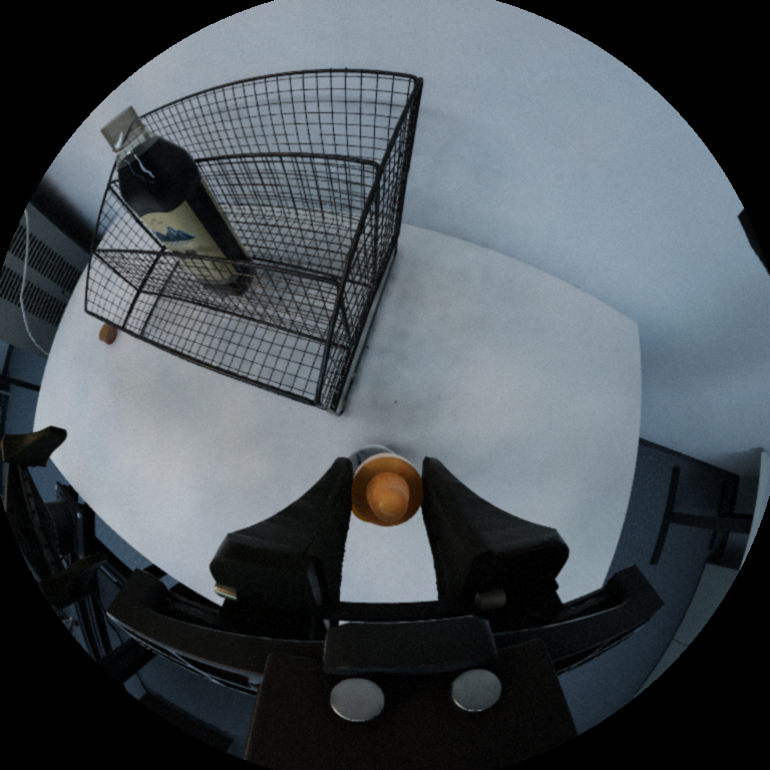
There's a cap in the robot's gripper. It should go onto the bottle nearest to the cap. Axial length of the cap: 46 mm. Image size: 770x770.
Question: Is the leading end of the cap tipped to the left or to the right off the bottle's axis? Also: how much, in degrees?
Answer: 1 deg right
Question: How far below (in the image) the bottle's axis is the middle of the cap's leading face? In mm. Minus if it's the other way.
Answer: -11.0
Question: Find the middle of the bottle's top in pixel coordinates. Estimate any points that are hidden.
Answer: [372, 500]
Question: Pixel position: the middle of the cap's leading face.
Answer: [386, 485]
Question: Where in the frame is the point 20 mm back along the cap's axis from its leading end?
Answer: [387, 493]
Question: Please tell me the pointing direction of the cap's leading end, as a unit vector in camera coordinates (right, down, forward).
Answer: [-0.02, 0.21, 0.98]
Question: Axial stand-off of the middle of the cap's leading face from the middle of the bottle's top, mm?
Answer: Can't tell exactly when looking along the axis: about 8 to 24 mm. A look from the side would settle it.
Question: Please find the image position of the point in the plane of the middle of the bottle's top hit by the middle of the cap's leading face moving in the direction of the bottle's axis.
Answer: [385, 480]
